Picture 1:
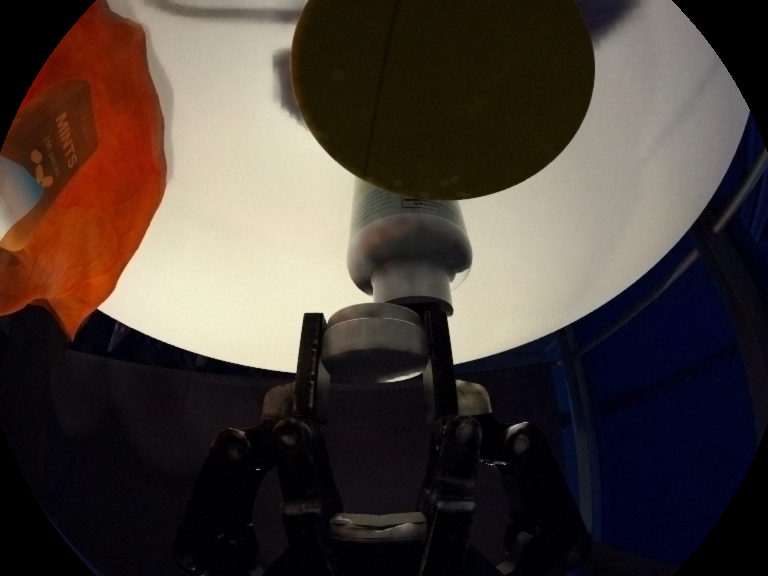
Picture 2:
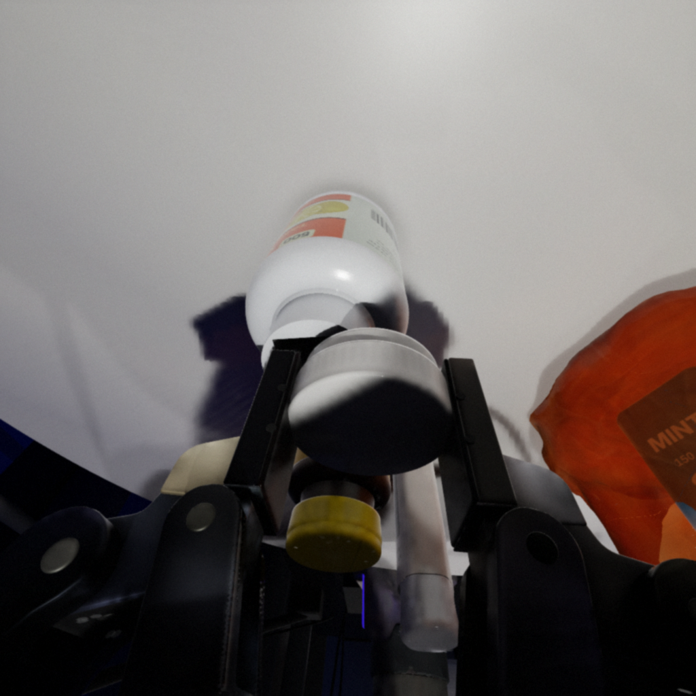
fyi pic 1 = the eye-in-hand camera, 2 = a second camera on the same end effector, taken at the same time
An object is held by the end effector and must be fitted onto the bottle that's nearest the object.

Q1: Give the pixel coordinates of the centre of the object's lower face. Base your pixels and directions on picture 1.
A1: (374, 327)
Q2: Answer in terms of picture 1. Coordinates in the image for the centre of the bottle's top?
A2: (413, 315)
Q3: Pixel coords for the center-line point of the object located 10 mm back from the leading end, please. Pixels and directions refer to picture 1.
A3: (374, 351)
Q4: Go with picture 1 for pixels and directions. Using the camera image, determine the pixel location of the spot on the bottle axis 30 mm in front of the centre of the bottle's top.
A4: (417, 391)
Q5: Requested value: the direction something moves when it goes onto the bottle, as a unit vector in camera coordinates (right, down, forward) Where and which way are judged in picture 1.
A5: [-0.01, -0.85, 0.52]
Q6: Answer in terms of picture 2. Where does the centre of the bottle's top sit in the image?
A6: (316, 367)
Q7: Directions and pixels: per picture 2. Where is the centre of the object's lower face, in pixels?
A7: (370, 381)
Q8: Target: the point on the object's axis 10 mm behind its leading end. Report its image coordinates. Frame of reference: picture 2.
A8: (369, 410)
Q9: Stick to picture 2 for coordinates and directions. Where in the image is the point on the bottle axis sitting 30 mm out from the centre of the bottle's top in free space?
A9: (298, 458)
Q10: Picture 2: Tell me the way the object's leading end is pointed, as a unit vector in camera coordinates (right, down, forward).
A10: [0.08, -0.65, 0.76]
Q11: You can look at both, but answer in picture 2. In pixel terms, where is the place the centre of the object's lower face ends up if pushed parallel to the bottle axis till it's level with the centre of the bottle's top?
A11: (370, 369)
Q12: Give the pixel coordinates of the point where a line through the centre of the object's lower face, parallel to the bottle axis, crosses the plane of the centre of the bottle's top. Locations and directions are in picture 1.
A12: (374, 315)
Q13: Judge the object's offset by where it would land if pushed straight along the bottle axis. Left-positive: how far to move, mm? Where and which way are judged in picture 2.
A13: 15.2 mm
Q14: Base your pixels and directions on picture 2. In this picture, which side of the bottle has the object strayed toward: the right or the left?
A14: It has strayed toward the right.
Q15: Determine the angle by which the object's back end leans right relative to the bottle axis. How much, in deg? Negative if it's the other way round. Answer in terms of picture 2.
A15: -1
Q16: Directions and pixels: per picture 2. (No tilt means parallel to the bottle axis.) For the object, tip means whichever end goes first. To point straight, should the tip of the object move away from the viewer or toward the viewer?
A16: away
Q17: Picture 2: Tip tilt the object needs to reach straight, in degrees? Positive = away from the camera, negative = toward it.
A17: +3°
